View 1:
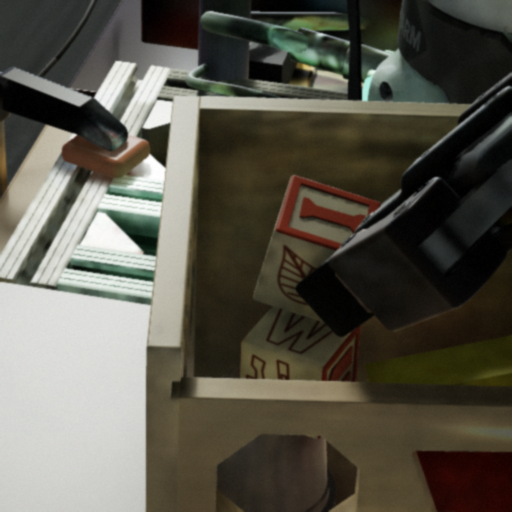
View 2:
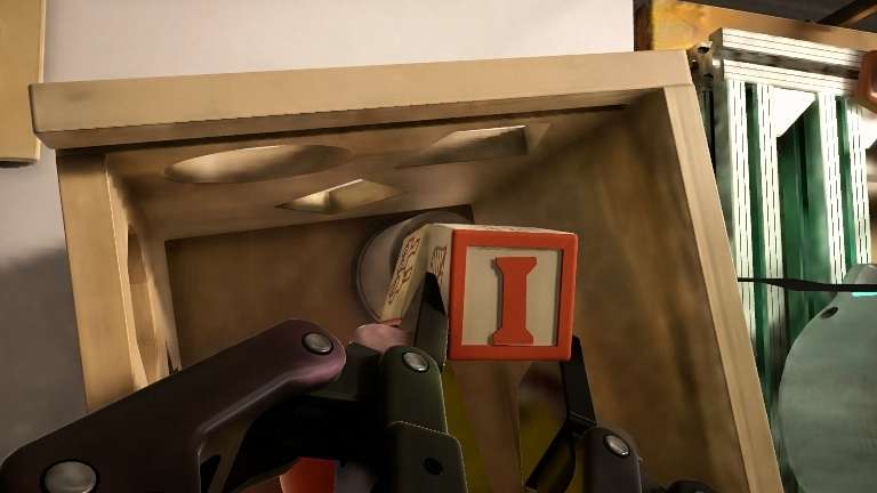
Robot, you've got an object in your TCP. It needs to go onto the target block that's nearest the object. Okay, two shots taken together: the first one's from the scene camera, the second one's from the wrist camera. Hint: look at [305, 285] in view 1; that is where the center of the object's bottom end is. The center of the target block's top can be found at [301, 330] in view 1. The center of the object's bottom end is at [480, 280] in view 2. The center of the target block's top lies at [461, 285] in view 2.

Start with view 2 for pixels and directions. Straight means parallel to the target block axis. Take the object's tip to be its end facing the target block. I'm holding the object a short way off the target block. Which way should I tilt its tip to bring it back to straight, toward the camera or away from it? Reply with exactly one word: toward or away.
toward
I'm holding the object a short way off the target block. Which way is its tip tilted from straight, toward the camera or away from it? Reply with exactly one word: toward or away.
away
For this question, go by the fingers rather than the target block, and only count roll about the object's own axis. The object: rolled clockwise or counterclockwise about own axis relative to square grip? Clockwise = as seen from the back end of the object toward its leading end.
Counterclockwise
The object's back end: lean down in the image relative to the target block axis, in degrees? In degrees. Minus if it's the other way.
11
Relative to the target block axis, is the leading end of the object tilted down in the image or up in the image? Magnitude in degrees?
Up, 11°
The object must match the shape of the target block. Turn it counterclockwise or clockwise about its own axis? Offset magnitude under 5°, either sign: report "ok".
Clockwise
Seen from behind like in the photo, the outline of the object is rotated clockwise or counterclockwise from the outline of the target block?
counterclockwise
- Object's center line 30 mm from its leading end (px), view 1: [329, 215]
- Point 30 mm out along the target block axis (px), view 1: [306, 253]
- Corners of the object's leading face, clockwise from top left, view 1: [269, 242], [356, 270], [342, 330], [251, 300]
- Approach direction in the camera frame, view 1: [-0.04, 0.83, 0.55]
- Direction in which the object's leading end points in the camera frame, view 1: [-0.23, 0.73, 0.65]
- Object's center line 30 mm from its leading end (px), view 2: [513, 297]
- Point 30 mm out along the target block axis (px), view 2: [498, 275]
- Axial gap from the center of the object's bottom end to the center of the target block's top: 17.9 mm
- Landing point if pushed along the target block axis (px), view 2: [460, 286]
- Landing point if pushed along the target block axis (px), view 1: [302, 330]
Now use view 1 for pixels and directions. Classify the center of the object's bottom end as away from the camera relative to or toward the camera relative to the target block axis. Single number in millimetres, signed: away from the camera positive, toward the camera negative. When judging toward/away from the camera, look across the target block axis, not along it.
-0.3
